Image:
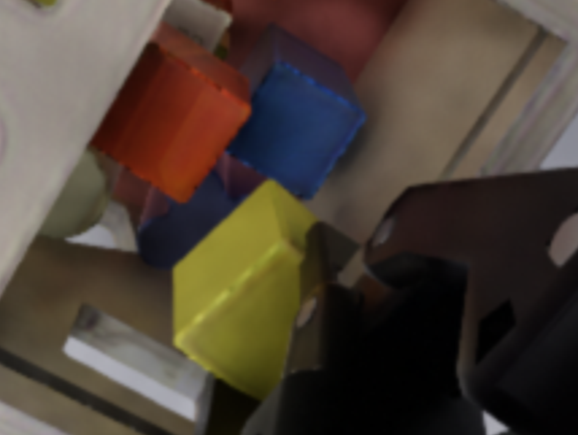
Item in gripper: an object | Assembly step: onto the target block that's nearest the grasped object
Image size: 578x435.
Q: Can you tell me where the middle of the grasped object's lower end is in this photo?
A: (268, 264)
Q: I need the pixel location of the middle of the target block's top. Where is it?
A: (293, 132)
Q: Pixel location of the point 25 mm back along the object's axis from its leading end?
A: (282, 329)
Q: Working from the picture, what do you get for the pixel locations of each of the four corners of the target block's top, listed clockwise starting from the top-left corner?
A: (276, 58), (370, 115), (309, 203), (217, 149)
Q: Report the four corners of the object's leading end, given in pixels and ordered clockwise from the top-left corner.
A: (170, 269), (270, 174), (365, 259), (267, 348)
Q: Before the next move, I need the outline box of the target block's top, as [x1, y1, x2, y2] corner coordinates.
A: [217, 58, 370, 203]
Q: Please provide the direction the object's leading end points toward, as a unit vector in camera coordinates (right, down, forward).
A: [-0.11, -0.34, 0.93]
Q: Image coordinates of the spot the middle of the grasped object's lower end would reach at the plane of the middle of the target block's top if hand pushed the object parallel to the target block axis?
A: (263, 184)
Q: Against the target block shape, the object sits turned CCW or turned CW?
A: CW
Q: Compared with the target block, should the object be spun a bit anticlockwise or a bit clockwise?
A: anticlockwise
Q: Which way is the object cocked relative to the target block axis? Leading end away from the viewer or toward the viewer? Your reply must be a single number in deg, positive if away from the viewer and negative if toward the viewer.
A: -4
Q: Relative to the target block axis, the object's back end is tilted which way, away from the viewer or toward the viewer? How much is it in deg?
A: away, 4°
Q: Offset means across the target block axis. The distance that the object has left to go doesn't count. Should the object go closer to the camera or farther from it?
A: Closer
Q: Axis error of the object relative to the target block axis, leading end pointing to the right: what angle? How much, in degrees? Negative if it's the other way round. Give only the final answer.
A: -4
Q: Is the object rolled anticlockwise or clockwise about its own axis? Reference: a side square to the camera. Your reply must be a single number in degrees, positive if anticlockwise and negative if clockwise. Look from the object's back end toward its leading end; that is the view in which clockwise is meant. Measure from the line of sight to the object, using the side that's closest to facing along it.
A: 34
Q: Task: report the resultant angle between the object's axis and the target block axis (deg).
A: 6°
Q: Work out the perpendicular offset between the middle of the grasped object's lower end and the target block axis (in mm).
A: 16.6 mm
